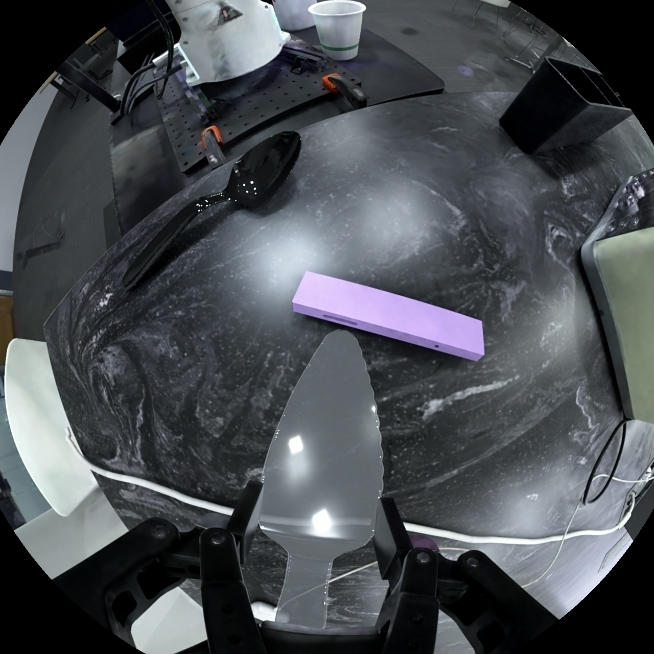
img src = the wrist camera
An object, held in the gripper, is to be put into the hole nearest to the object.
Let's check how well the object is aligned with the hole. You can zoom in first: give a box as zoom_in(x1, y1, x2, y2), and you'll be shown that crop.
zoom_in(260, 280, 450, 470)
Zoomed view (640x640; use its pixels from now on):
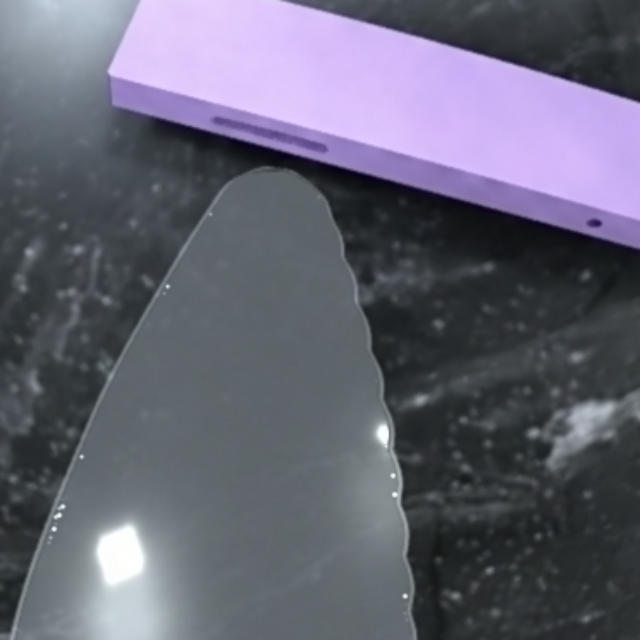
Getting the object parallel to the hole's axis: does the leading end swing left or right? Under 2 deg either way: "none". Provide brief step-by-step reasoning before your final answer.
Leading end at (279, 166)
50 mm back along its center line: (245, 426)
If it were straight, that would be at (205, 418)
The difference has a component of 41.2 px right
At about 6.23 px/mm, that's 41.2 / 6.23 = 6.6 mm
Its rear end leans asin(6.6 / 50) = 8° that way, so its leading end points left
So: Right
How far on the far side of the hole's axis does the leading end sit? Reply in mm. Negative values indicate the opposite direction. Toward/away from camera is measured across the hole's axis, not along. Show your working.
Leading end at (279, 166), hole at (268, 133)
Gap along the axis ≈ 8.9 mm
Pushed straight in, it lands at (289, 129)
Its miss has a component of 10.4 px closer to the camera
Scale that way ≈ 2.95 px/mm
Offset = 10.4 / 2.95 = 3.5 mm
So: -3.5
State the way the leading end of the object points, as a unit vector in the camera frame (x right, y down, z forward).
[0.13, -0.83, 0.55]
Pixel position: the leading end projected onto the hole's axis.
(257, 171)
